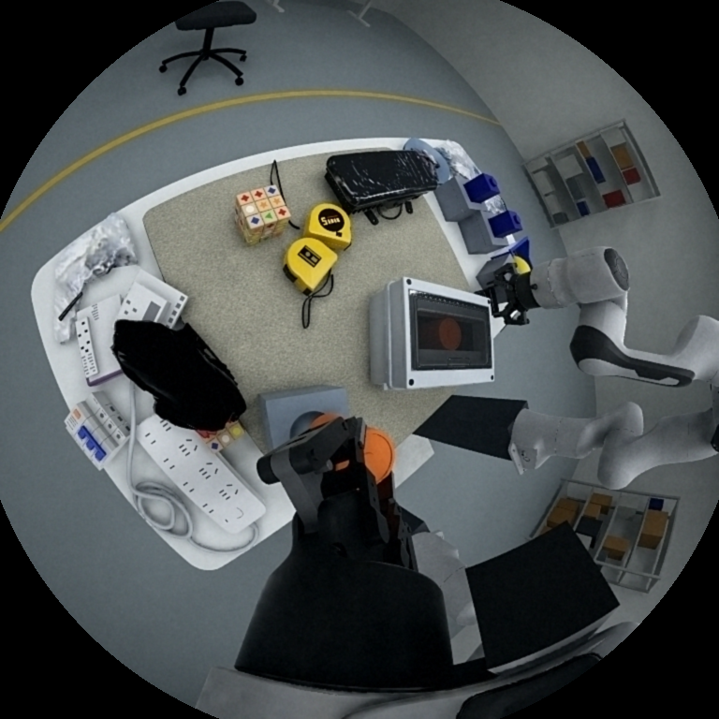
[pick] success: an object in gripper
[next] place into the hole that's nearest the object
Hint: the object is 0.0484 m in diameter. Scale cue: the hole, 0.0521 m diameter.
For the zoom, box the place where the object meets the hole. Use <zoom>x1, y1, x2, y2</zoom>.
<zoom>260, 360, 400, 500</zoom>
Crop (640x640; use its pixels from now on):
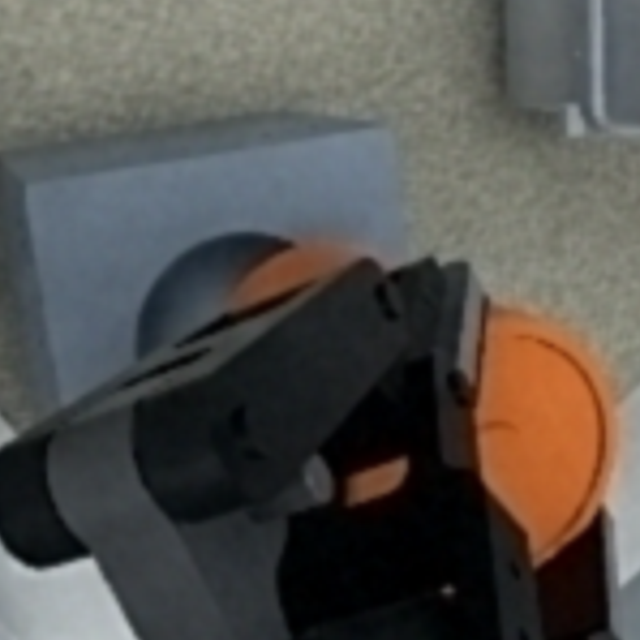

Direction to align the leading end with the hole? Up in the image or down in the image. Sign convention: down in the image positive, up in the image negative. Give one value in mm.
3

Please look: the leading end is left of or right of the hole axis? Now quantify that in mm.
Right, 9 mm

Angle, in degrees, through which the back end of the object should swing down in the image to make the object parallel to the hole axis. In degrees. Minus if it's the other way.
-0.1

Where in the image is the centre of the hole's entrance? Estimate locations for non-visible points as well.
(243, 341)

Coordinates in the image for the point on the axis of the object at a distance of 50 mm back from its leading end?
(415, 411)

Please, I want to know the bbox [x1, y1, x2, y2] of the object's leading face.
[214, 241, 420, 453]

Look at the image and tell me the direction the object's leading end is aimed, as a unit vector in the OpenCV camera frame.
[-0.44, 0.04, 0.90]

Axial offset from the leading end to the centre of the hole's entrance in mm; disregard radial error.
Unclear at this size: probably 20 to 50 mm. A closer look would settle it.

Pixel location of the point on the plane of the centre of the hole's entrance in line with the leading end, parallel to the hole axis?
(280, 324)

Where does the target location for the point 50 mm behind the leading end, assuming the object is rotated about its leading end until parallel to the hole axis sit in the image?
(420, 410)
